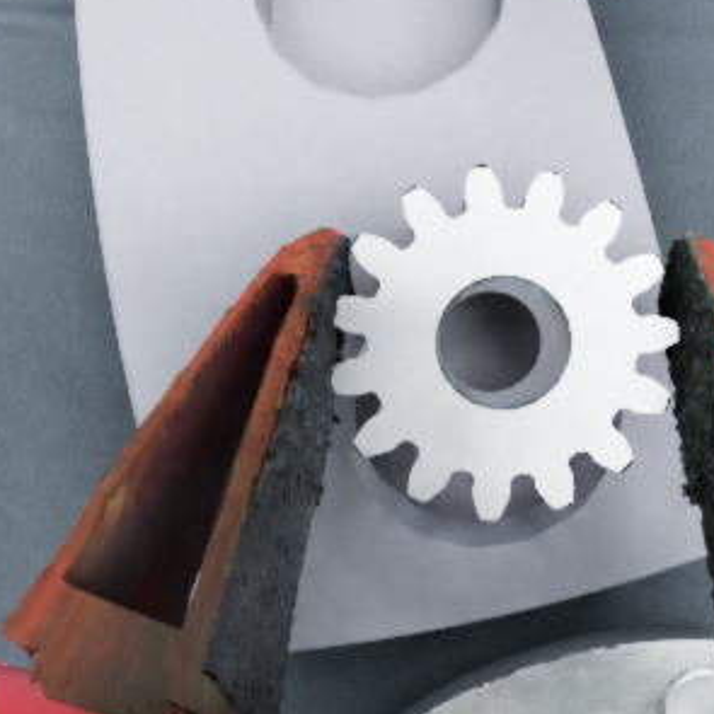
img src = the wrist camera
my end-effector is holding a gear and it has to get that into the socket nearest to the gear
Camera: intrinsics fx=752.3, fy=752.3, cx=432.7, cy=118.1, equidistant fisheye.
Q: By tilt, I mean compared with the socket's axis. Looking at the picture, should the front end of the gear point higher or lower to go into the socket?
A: higher
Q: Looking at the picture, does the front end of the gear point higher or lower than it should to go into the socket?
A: lower
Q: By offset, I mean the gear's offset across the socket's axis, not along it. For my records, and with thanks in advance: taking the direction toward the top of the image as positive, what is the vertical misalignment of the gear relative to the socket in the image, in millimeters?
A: +13.3 mm
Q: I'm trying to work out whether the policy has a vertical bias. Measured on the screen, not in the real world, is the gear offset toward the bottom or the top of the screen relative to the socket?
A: Top
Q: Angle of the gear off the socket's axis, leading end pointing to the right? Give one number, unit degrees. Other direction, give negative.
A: -0.2
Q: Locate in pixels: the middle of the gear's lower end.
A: (490, 341)
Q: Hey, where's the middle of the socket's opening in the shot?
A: (483, 416)
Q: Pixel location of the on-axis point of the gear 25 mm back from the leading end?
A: (503, 342)
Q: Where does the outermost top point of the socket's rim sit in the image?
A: (483, 277)
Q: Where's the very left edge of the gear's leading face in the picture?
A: (346, 340)
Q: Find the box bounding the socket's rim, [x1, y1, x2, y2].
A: [344, 278, 622, 546]
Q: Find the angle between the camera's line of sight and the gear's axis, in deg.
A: 3.6 degrees
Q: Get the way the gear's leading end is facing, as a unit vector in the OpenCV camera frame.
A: [0.01, 0.29, 0.96]
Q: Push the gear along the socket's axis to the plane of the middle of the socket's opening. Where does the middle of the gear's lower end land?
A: (485, 336)
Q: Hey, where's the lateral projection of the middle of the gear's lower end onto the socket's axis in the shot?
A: (487, 429)
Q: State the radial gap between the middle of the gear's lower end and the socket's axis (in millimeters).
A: 13.3 mm
